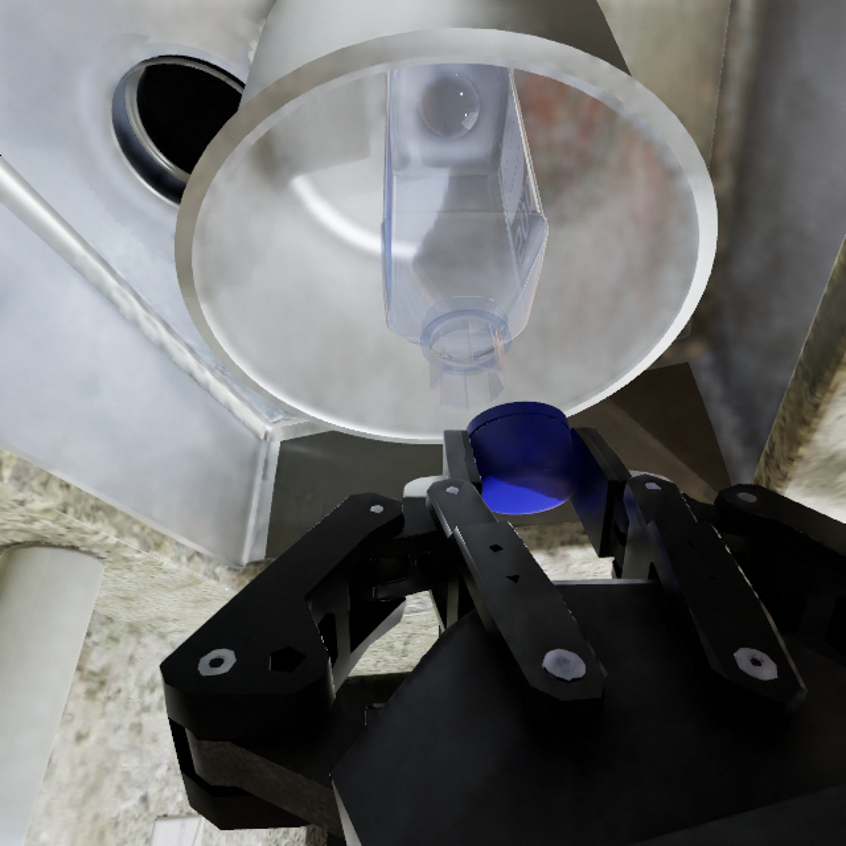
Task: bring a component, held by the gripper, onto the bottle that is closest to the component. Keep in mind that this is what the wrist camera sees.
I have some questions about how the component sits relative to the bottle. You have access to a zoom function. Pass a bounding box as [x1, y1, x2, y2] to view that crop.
[300, 260, 580, 540]
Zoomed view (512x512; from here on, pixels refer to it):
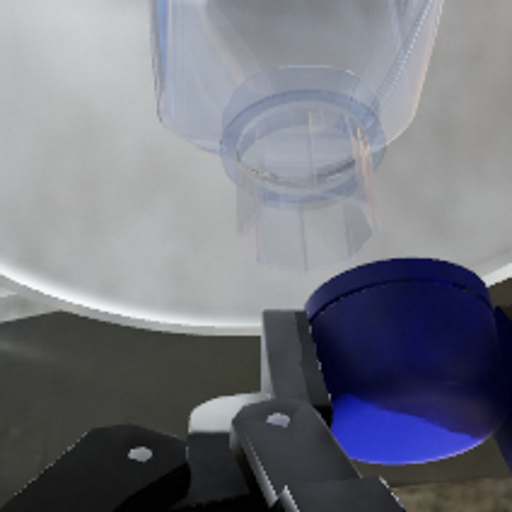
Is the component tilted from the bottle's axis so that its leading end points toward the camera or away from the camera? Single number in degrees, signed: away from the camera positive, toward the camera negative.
+1
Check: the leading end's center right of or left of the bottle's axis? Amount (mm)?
right, 13 mm
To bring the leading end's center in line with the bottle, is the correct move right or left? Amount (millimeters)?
left, 13 mm
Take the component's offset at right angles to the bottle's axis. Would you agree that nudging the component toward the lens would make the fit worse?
Yes
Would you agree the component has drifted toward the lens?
Yes
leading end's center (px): (395, 312)
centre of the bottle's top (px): (309, 235)
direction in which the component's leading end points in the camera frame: [-0.03, -0.83, 0.56]
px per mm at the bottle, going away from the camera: 3.3
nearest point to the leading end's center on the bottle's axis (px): (317, 328)
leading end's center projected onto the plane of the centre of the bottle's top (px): (382, 218)
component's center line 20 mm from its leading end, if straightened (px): (409, 419)
